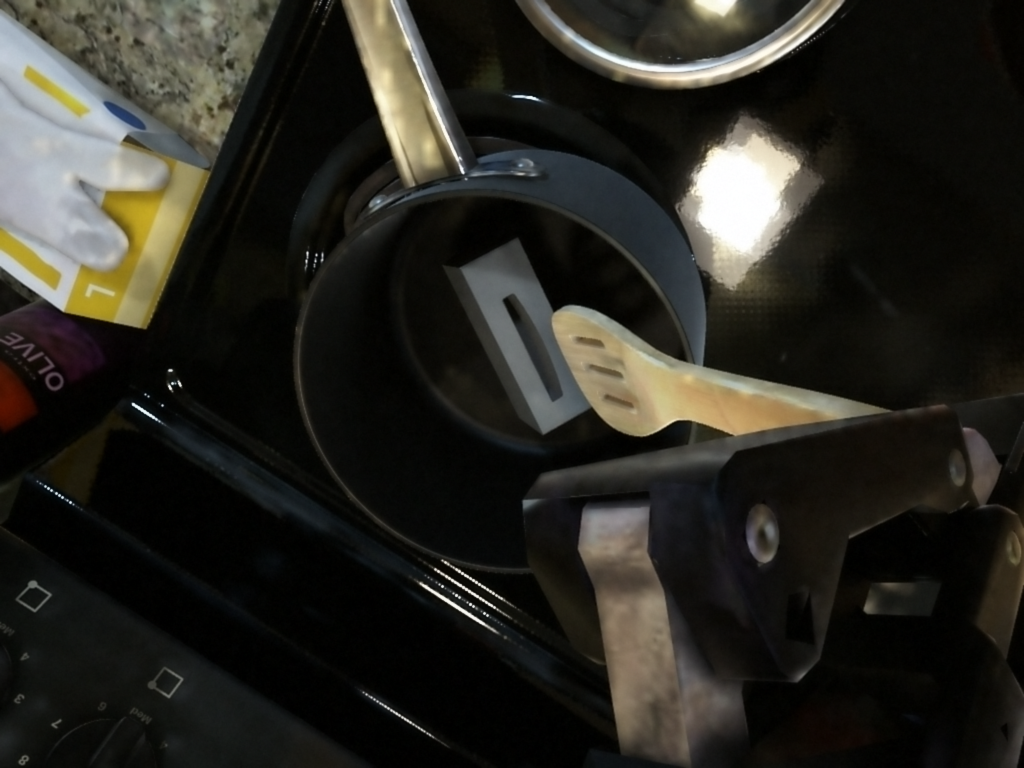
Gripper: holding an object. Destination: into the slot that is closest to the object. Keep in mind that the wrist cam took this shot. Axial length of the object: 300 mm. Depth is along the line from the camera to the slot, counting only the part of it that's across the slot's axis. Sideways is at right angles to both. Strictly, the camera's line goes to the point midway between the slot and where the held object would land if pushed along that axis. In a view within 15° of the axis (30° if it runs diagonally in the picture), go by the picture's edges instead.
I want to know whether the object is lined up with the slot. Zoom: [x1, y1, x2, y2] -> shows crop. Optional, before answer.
[400, 100, 810, 510]
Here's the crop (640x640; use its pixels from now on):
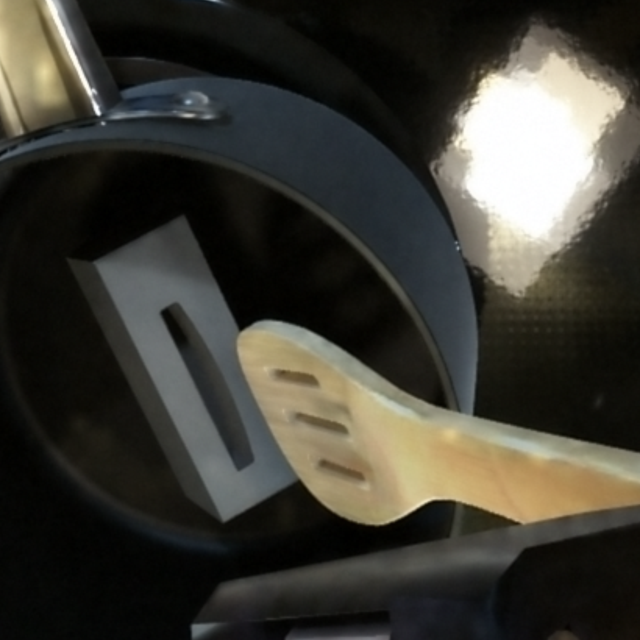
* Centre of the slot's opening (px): (211,386)
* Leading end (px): (266,404)
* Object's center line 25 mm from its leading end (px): (295,413)
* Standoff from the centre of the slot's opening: 0.0104 m
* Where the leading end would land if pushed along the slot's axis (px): (255,399)

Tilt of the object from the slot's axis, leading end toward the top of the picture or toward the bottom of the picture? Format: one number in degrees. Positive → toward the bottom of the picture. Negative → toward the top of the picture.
1

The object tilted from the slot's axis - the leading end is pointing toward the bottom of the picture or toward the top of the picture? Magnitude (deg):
Down, 1°

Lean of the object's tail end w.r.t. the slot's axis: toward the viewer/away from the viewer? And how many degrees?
Toward, 1°

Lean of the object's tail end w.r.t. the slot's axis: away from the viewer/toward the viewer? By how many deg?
Toward, 1°

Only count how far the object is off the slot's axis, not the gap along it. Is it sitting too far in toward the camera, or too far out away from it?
Too far out away from it
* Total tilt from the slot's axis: 1°
